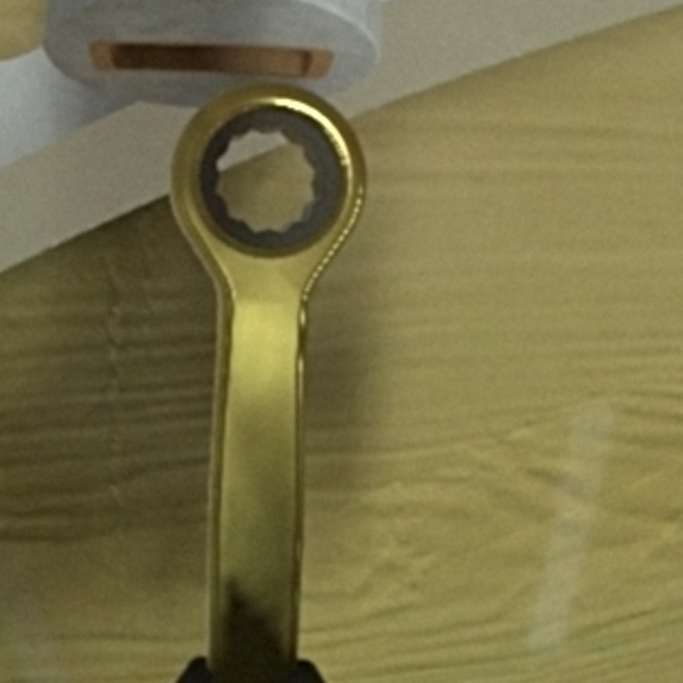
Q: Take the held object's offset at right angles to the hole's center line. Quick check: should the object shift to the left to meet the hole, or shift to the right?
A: It should shift to the left.
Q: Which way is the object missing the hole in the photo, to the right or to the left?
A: It's missing it to the right.
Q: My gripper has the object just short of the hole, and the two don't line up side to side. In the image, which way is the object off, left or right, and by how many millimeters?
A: Right, 6.9 mm
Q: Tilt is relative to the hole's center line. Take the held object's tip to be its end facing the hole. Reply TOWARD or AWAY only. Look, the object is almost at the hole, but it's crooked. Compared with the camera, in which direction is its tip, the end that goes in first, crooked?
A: TOWARD
